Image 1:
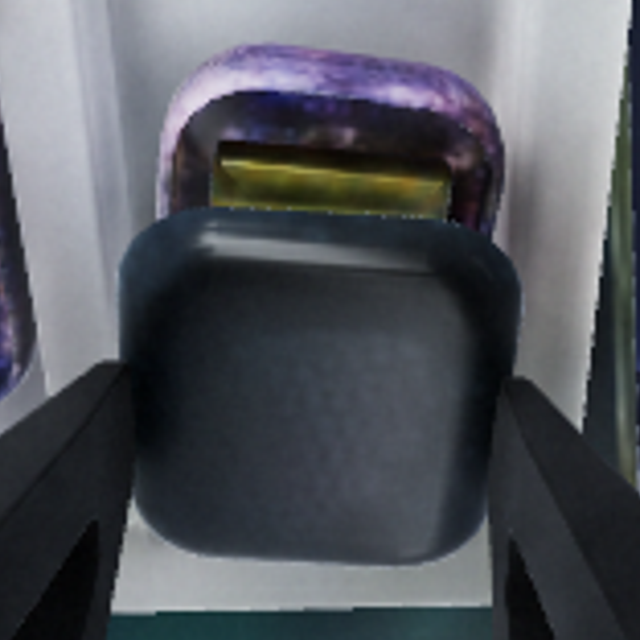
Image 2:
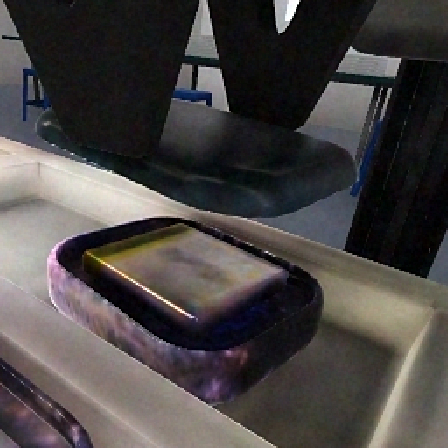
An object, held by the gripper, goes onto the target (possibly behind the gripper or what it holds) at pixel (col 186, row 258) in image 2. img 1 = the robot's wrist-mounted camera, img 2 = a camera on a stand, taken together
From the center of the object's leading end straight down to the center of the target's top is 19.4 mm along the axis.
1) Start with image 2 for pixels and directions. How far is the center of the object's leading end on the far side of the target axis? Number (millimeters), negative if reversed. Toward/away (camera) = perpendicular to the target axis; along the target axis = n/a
0
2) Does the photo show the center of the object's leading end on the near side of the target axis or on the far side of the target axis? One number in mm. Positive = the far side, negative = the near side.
0
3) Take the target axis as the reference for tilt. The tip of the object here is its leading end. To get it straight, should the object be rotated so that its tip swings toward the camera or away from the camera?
Toward the camera
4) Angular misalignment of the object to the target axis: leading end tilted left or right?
Left
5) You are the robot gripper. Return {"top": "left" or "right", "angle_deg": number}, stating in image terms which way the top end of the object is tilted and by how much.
{"top": "right", "angle_deg": 3}
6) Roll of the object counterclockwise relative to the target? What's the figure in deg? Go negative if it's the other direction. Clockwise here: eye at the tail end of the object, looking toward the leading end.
+3
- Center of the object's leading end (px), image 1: (315, 396)
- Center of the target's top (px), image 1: (322, 276)
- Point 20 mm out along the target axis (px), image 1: (313, 400)
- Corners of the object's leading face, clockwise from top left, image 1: (109, 198), (537, 221), (483, 558), (132, 541)
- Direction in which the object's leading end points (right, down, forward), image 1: [0.01, -0.50, 0.87]
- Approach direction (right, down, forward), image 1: [0.00, -0.44, 0.90]
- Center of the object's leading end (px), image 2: (197, 151)
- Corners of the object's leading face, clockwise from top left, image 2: (8, 125), (174, 112), (377, 175), (247, 235)
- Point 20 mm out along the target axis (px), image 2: (196, 147)
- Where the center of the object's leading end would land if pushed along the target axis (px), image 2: (187, 258)
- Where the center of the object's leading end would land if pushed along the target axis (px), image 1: (323, 277)
